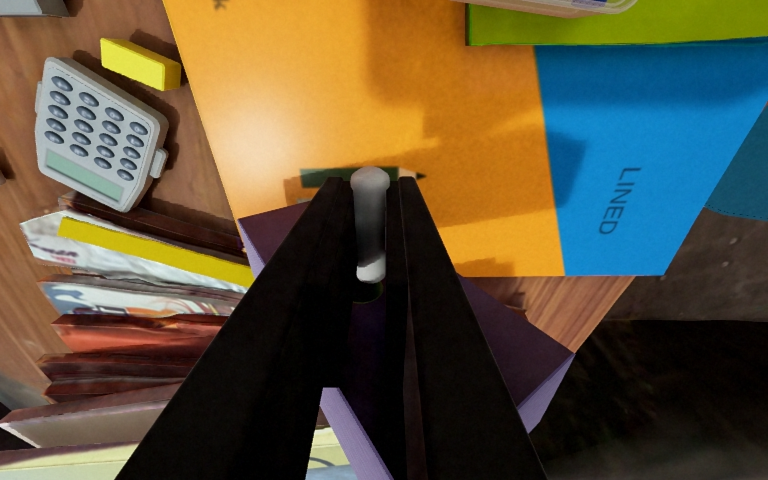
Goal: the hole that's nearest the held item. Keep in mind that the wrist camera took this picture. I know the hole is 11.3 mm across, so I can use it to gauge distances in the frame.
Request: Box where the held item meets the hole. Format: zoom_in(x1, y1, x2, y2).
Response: zoom_in(250, 170, 430, 350)
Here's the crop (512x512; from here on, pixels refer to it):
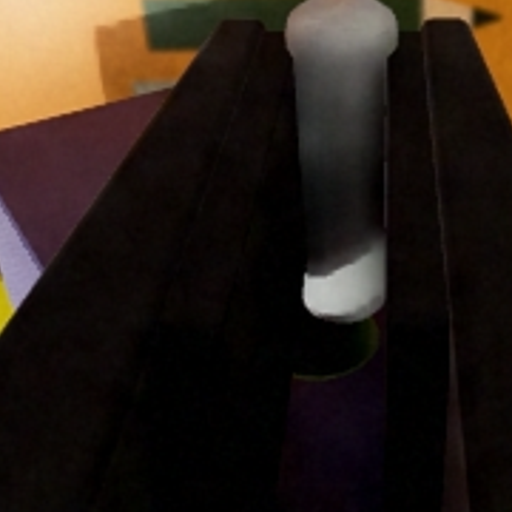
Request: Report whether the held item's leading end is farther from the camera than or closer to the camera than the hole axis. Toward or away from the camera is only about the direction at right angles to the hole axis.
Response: farther
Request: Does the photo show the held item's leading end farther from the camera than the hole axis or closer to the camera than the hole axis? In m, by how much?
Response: farther, 0.0014 m
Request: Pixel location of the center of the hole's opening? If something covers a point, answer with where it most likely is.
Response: [318, 337]
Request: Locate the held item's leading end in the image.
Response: [344, 305]
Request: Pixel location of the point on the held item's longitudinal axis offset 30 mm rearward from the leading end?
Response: [342, 24]
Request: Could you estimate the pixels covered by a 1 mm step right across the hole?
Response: 9.9
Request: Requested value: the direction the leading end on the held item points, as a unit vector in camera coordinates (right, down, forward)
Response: [-0.02, 0.84, 0.55]
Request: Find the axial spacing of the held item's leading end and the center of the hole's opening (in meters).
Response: 0.0028 m
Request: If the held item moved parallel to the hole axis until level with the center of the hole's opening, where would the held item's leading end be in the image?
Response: [345, 326]
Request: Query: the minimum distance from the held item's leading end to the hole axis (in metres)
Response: 0.0031 m
